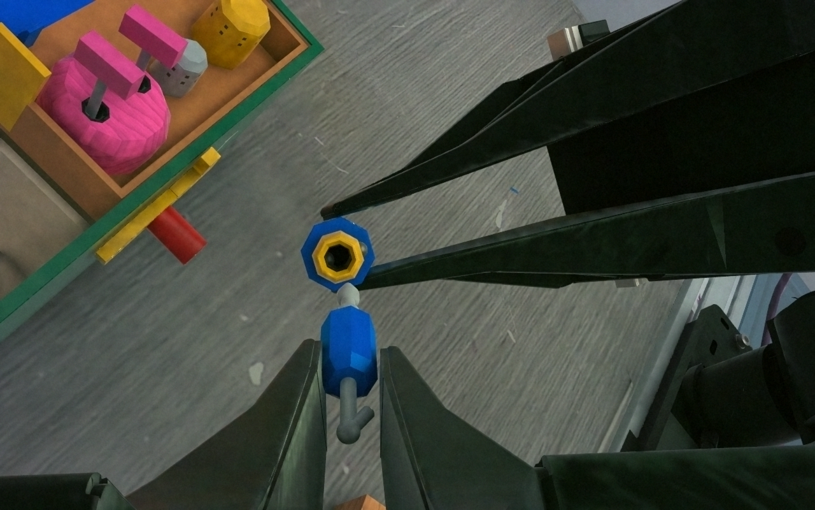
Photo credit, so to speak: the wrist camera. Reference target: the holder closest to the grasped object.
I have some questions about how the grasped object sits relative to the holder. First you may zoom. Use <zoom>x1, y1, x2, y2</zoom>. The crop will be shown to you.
<zoom>270, 210, 430, 370</zoom>
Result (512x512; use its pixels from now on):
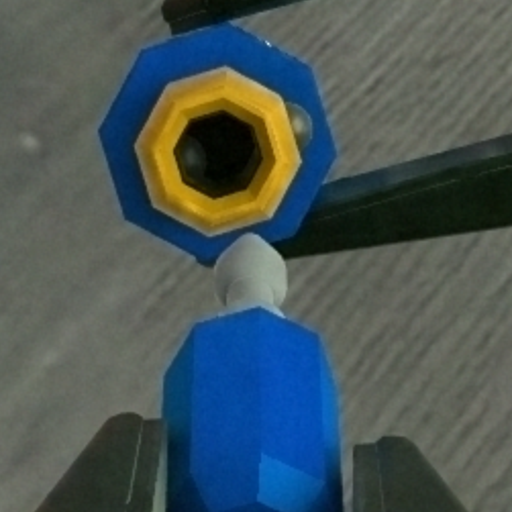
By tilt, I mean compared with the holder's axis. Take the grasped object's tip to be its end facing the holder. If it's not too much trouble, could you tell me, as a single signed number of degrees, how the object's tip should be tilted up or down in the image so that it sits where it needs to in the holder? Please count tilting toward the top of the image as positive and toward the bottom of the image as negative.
-20.2°
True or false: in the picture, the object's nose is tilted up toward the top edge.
True
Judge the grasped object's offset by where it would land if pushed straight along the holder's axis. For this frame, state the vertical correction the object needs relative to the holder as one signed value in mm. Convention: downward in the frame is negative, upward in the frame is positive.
+3.6 mm
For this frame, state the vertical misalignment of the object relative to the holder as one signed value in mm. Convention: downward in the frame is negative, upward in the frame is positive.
-3.6 mm
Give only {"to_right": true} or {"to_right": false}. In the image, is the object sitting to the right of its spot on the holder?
{"to_right": true}
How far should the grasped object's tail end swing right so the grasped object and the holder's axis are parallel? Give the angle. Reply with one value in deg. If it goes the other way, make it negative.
-0.4
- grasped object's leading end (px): (249, 244)
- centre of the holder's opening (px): (218, 154)
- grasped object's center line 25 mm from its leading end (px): (250, 453)
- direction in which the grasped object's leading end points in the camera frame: [-0.06, -0.42, 0.91]
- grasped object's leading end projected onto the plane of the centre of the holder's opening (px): (252, 206)
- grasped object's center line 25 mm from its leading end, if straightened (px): (246, 297)
